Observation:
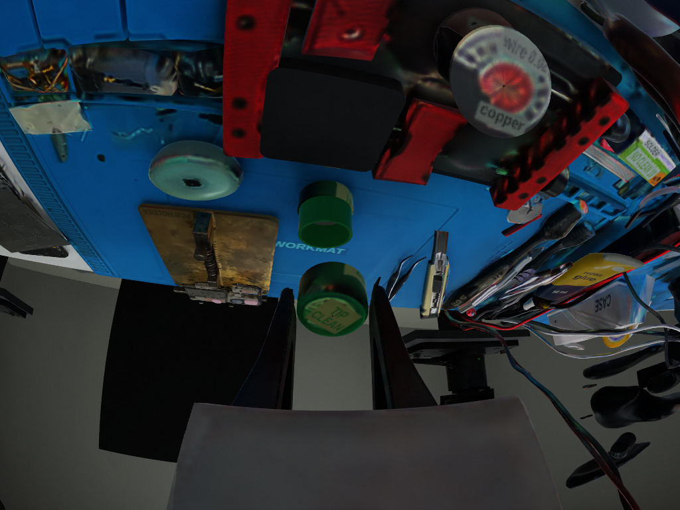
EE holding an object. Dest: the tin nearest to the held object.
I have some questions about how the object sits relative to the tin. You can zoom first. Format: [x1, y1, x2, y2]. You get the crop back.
[250, 190, 410, 350]
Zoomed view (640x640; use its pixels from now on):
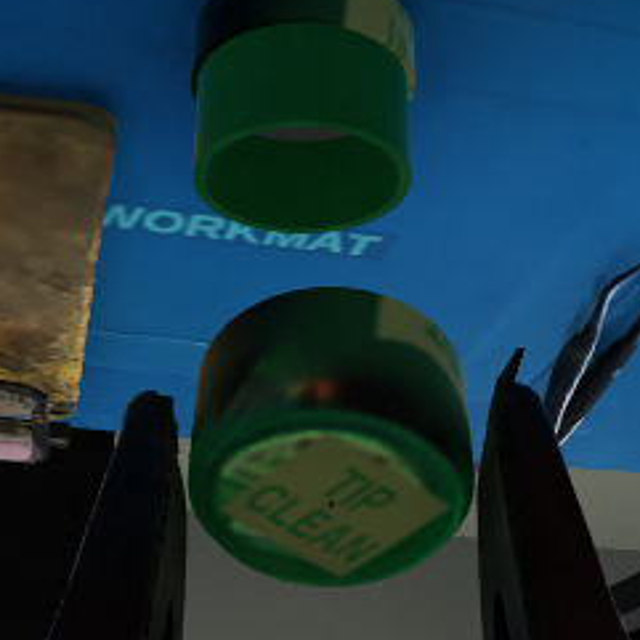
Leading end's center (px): (331, 393)
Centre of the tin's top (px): (302, 181)
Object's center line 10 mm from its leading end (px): (331, 456)
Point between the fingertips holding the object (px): (333, 413)
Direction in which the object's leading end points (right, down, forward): [-0.02, -0.58, 0.81]
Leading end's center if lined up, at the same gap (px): (301, 388)
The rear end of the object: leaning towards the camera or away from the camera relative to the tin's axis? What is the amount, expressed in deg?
27° towards
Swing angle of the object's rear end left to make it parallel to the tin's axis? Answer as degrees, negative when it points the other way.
-1
